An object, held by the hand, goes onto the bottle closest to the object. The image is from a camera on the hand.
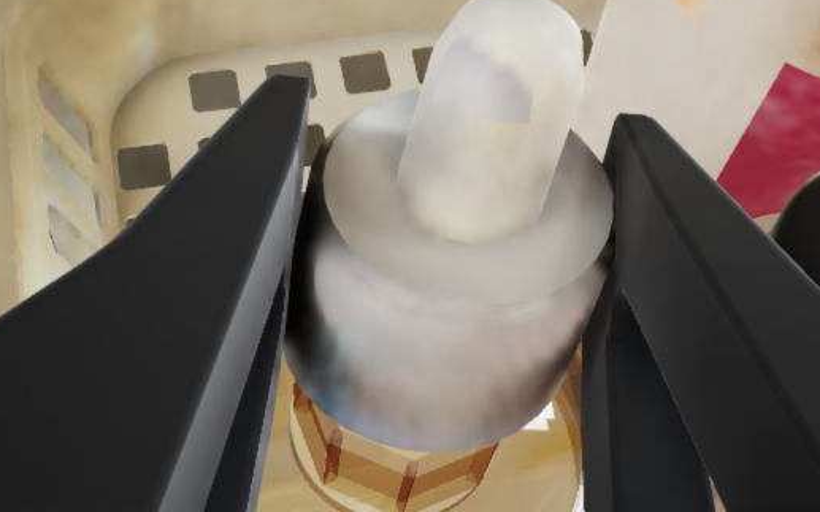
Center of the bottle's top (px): (413, 361)
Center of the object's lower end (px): (428, 323)
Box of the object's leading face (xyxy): [278, 212, 572, 452]
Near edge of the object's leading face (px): (396, 448)
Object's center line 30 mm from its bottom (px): (484, 58)
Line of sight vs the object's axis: 37°
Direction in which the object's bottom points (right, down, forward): [-0.20, 0.70, 0.69]
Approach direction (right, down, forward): [-0.18, 0.49, 0.85]
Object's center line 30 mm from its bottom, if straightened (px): (473, 149)
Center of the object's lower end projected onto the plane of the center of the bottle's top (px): (422, 347)
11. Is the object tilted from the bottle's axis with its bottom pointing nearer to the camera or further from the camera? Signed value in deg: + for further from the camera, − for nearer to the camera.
-15
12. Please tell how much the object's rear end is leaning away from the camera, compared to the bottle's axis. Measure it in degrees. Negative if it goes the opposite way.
15
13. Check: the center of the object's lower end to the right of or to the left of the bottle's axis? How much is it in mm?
Right, 1 mm
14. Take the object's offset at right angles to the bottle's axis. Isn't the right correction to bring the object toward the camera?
Yes
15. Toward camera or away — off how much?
1 mm away from the camera.
